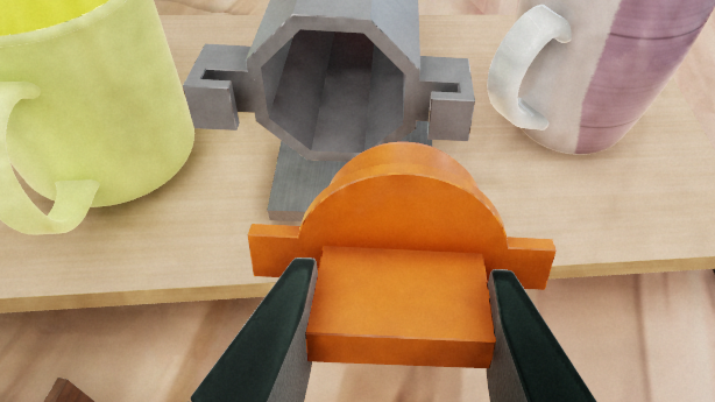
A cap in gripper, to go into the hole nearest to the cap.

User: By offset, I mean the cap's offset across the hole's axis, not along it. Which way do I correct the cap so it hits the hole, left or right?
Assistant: left

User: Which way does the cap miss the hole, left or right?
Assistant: right

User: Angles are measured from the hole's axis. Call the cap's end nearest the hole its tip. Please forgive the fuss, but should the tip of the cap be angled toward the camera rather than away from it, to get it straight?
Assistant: Yes

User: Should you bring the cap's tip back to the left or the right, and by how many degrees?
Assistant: The left, 2°

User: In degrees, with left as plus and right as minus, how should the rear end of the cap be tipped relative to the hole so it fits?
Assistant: -2°

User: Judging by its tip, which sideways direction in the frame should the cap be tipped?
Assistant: Left

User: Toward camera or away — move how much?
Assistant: 4 mm toward the camera.

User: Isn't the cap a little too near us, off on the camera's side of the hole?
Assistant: No

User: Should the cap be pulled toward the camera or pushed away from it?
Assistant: pulled
